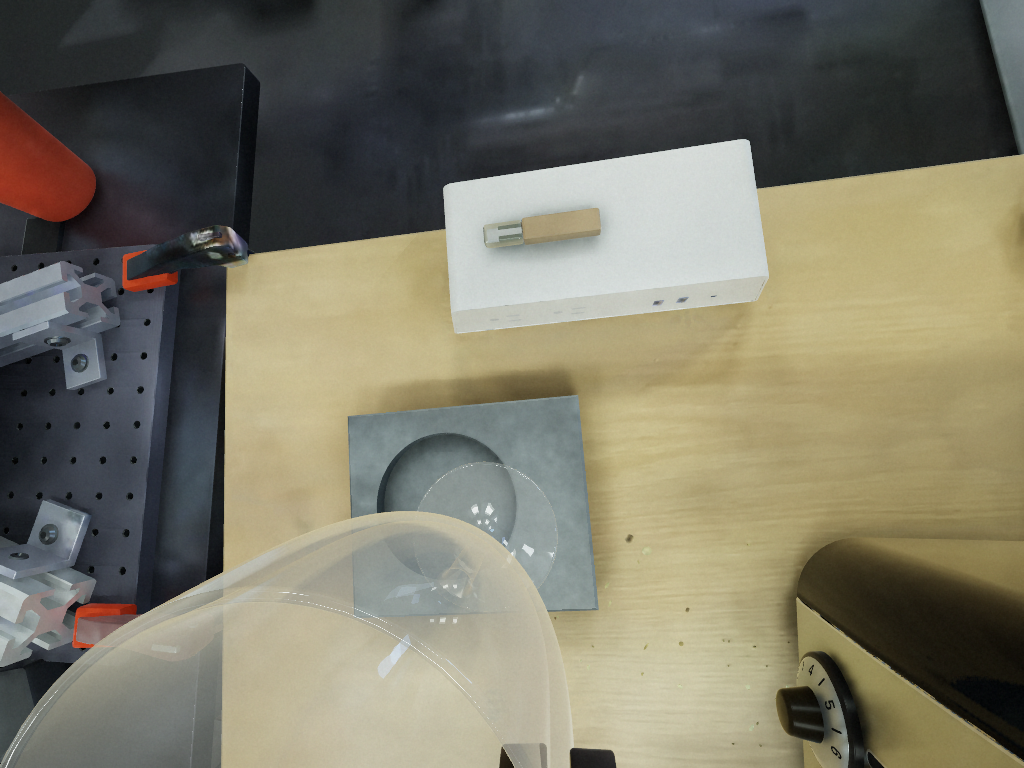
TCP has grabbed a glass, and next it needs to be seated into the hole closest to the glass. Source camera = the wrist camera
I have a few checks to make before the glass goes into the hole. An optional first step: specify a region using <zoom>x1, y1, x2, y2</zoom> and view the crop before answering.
<zoom>160, 188, 740, 768</zoom>
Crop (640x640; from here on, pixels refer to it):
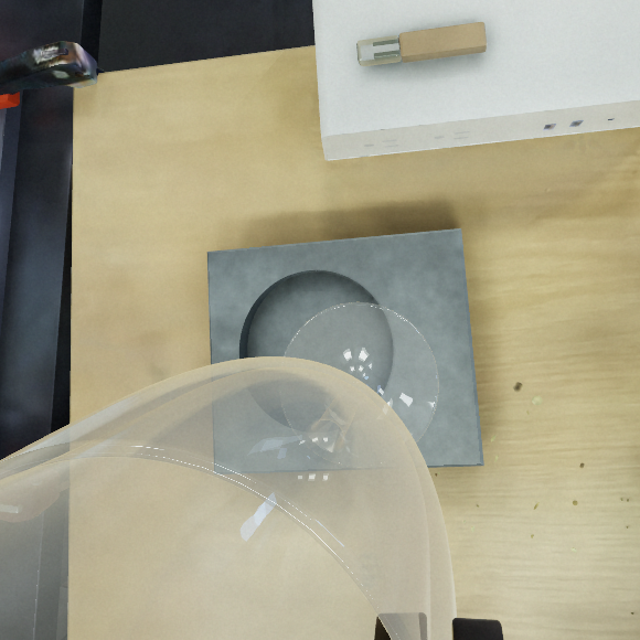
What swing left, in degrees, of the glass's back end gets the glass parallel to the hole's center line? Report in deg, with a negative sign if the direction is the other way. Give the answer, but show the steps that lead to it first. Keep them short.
Leading end at (358, 383)
50 mm back along its center line: (341, 411)
If it were straight, that would be at (333, 406)
The difference has a component of 7.3 px right
At about 2.41 px/mm, that's 7.3 / 2.41 = 3.0 mm
Its back end leans asin(3.0 / 50) = 3° that way, so its leading end points left
=> 3
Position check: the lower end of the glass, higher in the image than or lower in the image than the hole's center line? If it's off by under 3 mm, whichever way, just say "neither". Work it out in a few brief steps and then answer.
Leading end at (358, 383), hole at (314, 349)
Gap along the axis ≈ 6.5 mm
Pushed straight in, it lands at (360, 380)
Its miss has a component of 29.5 px down in the image
Scale that way ≈ 1.99 px/mm
Offset = 29.5 / 1.99 = 14.8 mm
=> lower
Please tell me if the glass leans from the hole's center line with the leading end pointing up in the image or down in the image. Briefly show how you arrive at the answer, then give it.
Leading end at (358, 383)
50 mm back along its center line: (341, 411)
If it were straight, that would be at (333, 406)
The difference has a component of 4.3 px down in the image
At about 2.56 px/mm, that's 4.3 / 2.56 = 1.7 mm
Its back end leans asin(1.7 / 50) = 2° that way, so its leading end points up in the image
=> up
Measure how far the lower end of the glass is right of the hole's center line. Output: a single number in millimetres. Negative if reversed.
24.6
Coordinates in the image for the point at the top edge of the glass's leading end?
(358, 302)
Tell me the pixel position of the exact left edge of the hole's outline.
(239, 348)
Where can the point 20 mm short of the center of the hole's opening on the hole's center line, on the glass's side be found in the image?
(303, 355)
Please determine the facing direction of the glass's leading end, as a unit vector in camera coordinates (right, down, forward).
[0.08, 0.09, 0.99]
